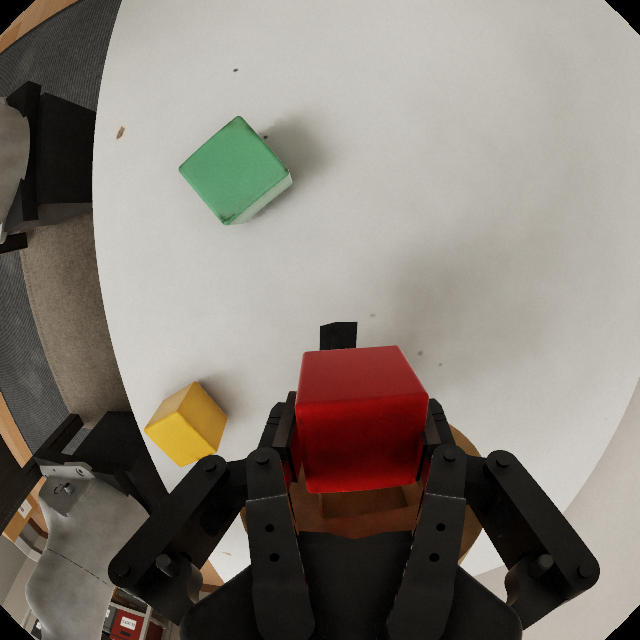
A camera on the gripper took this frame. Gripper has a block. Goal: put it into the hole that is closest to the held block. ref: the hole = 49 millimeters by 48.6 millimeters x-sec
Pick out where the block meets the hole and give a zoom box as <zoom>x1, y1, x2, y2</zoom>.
<zoom>210, 330, 470, 590</zoom>
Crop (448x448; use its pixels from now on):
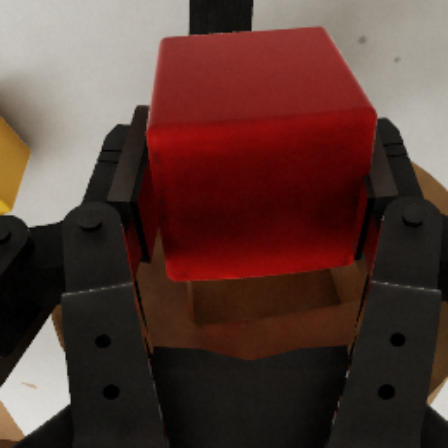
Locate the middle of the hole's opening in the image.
(267, 249)
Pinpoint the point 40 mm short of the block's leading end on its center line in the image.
(253, 96)
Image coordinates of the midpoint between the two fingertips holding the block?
(252, 140)
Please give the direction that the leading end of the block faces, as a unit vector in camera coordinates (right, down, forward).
[0.07, 0.95, 0.30]
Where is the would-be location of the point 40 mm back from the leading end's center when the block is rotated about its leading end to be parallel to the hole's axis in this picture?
(251, 99)
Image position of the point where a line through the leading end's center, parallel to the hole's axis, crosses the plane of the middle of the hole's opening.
(254, 250)
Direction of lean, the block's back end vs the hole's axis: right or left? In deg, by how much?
right, 0.7 deg
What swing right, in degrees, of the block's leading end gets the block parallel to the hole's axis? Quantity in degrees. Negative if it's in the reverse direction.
+0.7
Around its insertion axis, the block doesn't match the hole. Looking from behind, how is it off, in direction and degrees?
Clockwise by 3.0°
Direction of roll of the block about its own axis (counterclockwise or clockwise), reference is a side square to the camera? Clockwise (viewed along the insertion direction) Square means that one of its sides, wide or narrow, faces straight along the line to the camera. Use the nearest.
counterclockwise
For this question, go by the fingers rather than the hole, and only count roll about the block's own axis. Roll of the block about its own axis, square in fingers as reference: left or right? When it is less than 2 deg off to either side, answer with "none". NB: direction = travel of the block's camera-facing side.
right
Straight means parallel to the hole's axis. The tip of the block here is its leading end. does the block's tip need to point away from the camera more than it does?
yes
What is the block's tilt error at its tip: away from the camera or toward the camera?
The tip is off by 2.1° toward the camera.
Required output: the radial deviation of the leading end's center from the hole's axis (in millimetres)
3.6 mm
